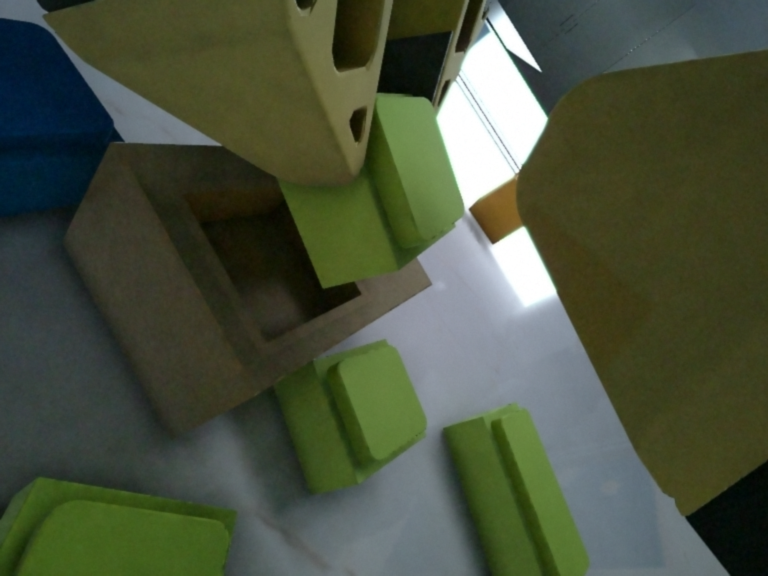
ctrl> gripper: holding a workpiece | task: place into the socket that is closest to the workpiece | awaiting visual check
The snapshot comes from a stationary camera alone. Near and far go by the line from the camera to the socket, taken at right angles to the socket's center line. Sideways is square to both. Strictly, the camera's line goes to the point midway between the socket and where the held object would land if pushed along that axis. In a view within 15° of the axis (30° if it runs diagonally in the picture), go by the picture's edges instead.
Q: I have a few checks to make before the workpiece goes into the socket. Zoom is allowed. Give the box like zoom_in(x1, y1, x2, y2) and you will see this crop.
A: zoom_in(140, 40, 550, 450)
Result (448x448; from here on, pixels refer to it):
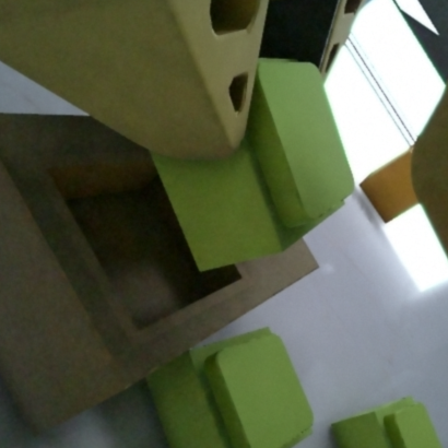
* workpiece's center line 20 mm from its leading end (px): (296, 143)
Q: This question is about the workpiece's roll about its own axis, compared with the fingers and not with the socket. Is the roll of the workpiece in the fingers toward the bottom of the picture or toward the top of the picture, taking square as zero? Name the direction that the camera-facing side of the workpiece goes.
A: up
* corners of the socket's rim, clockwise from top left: (45, 168), (173, 158), (242, 278), (137, 330)
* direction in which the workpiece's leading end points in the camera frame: [-0.81, 0.17, 0.56]
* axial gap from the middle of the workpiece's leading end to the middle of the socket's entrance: 11.1 mm
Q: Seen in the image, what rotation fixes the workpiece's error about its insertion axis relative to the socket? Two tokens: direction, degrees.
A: clockwise 7
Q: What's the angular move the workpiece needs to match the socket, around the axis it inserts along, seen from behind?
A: 7 degrees clockwise
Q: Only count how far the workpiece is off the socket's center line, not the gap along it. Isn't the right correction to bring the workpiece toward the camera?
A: Yes
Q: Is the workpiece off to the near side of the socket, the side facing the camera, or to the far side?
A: far
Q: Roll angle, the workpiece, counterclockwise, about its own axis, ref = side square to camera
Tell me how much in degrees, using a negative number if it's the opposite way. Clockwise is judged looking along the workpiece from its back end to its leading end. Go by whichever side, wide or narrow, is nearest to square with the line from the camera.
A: -1
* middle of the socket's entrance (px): (158, 231)
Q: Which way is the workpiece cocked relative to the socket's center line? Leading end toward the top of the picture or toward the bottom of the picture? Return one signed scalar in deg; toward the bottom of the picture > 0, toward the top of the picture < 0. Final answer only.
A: -15
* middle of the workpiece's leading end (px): (215, 175)
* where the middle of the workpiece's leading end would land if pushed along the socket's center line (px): (184, 202)
